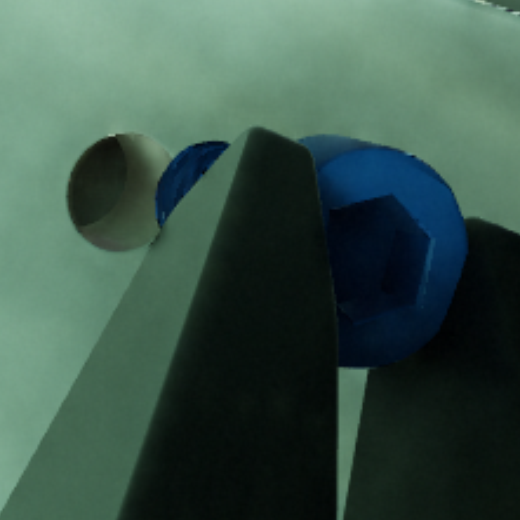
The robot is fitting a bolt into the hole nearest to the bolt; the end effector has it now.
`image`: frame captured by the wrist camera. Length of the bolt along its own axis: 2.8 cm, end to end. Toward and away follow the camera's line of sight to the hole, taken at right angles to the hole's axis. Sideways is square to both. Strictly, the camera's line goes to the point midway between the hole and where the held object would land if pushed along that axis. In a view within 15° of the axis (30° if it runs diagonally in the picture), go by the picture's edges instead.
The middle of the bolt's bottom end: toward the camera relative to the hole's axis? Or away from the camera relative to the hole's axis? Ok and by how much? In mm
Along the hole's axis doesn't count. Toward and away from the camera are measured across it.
0.6 mm away

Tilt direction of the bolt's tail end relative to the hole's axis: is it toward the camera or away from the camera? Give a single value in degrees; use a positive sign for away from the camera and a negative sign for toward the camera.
1
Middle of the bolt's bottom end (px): [206, 197]
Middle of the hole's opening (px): [124, 192]
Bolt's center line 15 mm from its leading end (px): [286, 226]
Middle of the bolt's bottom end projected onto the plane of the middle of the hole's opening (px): [138, 174]
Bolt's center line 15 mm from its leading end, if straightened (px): [284, 224]
